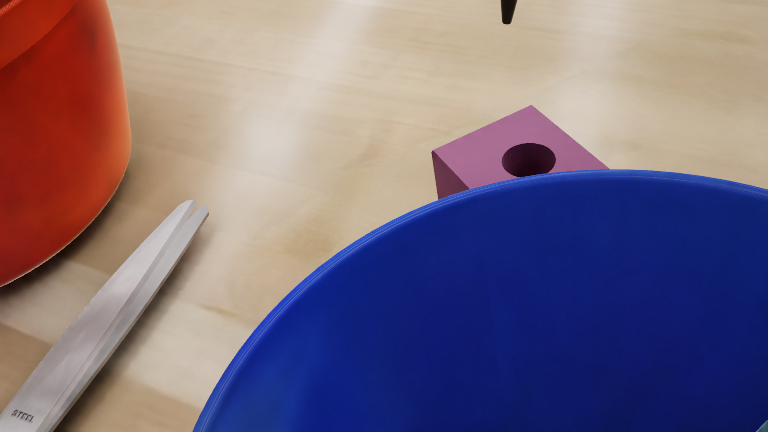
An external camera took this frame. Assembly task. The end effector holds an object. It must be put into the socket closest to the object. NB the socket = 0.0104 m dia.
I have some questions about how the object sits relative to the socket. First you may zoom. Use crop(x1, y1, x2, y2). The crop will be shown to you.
crop(370, 0, 640, 270)
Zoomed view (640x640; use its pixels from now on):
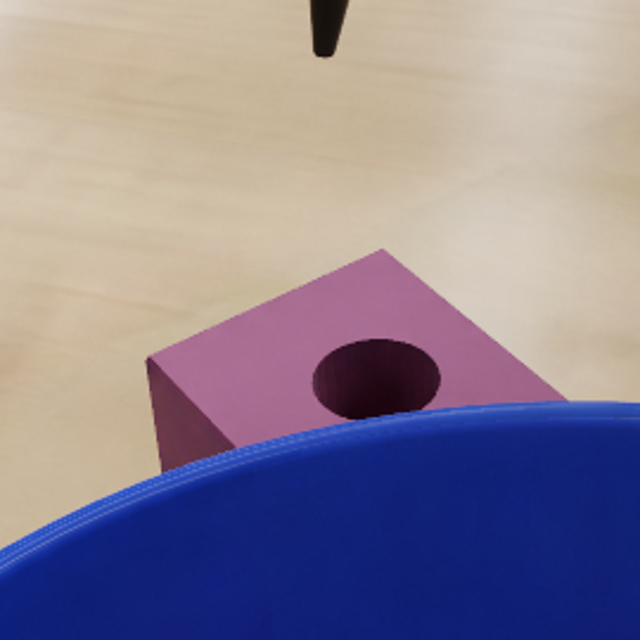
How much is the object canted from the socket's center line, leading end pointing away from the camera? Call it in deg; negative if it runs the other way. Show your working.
If it were straight, the object would be seen about 59° from end-on
It's seen about 56° from end-on
Its tail end leans 59 - 56 = 3° closer to the camera, so its leading end points farther from the camera
Answer: 3
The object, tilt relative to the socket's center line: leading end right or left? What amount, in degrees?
7° left
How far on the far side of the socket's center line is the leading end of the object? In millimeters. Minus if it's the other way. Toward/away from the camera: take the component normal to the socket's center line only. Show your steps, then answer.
Leading end at (324, 51), socket at (375, 379)
Gap along the axis ≈ 31.0 mm
Pushed straight in, it lands at (339, 380)
Its miss has a component of 1.2 px farther from the camera
Scale that way ≈ 7.99 px/mm
Offset = 1.2 / 7.99 = 0.2 mm
Answer: 0.2
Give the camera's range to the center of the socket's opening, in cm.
15.2 cm
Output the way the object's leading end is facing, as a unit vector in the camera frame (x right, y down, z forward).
[0.04, 0.66, 0.75]
